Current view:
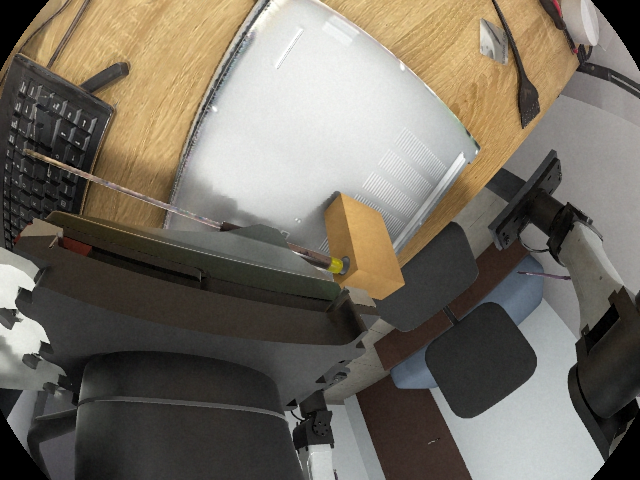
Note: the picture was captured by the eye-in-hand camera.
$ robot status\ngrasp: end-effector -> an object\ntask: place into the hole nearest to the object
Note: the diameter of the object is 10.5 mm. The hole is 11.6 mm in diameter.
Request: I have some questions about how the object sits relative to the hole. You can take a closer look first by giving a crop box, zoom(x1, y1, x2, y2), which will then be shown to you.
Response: zoom(270, 200, 370, 300)
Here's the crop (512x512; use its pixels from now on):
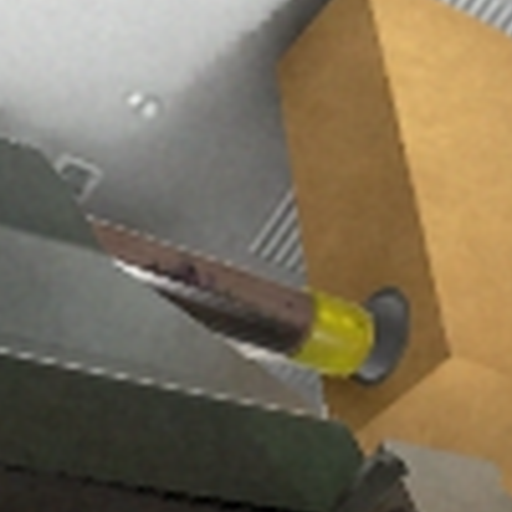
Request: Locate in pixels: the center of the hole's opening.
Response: (378, 337)
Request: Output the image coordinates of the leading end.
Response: (357, 343)
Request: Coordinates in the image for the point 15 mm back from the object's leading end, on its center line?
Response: (268, 314)
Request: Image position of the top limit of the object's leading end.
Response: (368, 310)
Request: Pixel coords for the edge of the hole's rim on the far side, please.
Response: (355, 330)
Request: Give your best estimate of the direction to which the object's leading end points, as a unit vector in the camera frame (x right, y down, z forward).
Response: [0.82, 0.31, 0.47]
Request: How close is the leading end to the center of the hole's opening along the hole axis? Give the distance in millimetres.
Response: 1 mm
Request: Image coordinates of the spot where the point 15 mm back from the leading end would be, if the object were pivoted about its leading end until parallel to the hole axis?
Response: (267, 315)
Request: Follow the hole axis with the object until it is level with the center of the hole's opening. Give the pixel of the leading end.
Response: (362, 345)
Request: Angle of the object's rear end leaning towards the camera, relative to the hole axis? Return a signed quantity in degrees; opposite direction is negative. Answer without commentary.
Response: 1
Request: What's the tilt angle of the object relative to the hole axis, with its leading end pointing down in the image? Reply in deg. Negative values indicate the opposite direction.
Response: 1
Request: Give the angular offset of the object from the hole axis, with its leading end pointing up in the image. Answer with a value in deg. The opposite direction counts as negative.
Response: -1
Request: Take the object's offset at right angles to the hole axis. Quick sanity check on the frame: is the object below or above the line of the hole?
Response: Below
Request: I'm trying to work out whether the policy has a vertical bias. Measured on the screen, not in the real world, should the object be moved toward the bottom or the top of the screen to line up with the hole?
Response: Top
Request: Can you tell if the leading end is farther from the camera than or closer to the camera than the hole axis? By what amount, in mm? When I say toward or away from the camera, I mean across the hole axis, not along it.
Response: 3 mm farther
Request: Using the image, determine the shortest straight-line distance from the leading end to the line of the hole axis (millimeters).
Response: 4
